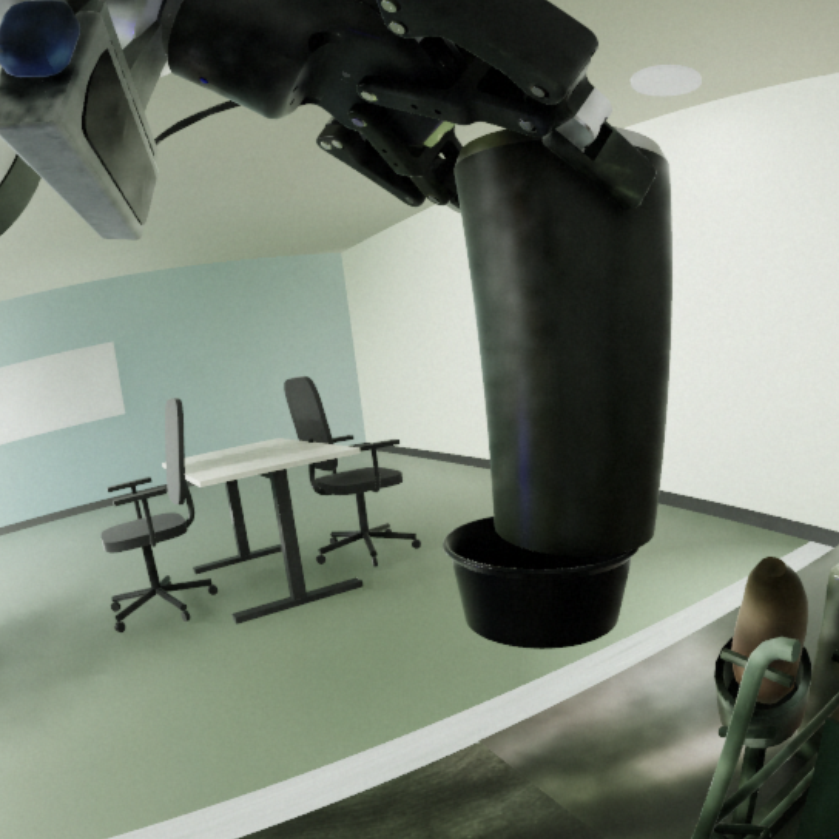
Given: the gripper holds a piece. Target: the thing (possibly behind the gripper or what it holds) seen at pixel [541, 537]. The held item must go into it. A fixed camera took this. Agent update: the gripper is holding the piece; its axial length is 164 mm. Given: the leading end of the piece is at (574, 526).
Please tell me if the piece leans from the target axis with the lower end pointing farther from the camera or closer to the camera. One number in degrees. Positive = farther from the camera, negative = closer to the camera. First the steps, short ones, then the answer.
If it were straight, the piece would be seen about 74° from end-on
It's seen about 71° from end-on
Its upper end leans 74 - 71 = 3° closer to the camera, so its lower end points farther from the camera
=> +3
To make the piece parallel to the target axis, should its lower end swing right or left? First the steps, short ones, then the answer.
Lower end at (574, 526)
50 mm back along its center line: (574, 411)
If it were straight, that would be at (569, 411)
The difference has a component of 4.4 px right
At about 2.37 px/mm, that's 4.4 / 2.37 = 1.9 mm
Its upper end leans asin(1.9 / 50) = 2° that way, so its lower end points left
=> Right
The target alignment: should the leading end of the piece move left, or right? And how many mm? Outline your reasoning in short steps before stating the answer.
Lower end at (574, 526), target at (541, 537)
Gap along the axis ≈ 3.3 mm
Pushed straight in, it lands at (574, 533)
Its miss has a component of 33.3 px right
Scale that way ≈ 2.27 px/mm
Offset = 33.3 / 2.27 = 14.7 mm
=> Left, 14.7 mm
